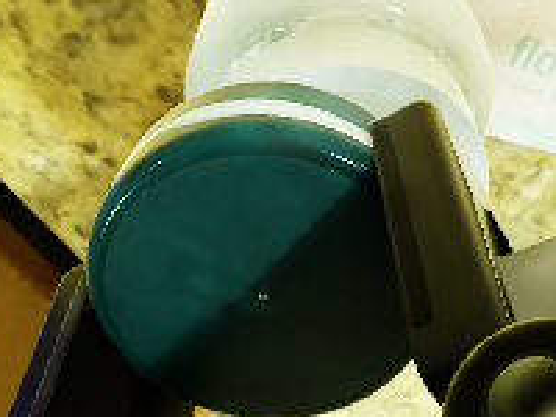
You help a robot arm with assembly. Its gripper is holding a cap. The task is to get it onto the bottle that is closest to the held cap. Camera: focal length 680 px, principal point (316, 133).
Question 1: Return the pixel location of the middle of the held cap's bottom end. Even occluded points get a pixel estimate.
(274, 225)
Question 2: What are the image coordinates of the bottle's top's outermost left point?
(201, 193)
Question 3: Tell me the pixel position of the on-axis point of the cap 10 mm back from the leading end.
(266, 272)
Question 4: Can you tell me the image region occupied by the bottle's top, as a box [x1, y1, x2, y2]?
[204, 66, 491, 297]
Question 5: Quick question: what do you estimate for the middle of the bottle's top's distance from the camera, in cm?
9.1 cm
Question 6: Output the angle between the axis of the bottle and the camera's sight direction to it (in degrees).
38°
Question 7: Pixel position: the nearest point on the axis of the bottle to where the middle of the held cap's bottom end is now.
(346, 213)
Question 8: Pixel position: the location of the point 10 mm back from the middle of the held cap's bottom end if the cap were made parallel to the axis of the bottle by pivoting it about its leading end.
(269, 280)
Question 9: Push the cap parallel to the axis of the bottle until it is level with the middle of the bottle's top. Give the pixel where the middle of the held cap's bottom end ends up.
(275, 206)
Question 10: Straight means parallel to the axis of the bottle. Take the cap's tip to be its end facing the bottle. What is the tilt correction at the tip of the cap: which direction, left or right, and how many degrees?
Left, 2°
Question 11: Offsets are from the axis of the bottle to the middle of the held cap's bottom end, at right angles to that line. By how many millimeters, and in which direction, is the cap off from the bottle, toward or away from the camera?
2.1 mm away from the camera
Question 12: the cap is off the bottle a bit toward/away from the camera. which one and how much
away, 2.1 mm
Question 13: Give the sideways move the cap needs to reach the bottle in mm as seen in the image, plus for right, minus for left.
+9.4 mm
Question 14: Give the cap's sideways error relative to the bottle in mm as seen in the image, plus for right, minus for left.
-9.4 mm
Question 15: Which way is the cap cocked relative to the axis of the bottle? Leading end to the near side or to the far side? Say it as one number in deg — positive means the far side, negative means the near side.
7
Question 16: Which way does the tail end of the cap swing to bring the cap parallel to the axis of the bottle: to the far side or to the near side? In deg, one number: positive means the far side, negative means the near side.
7
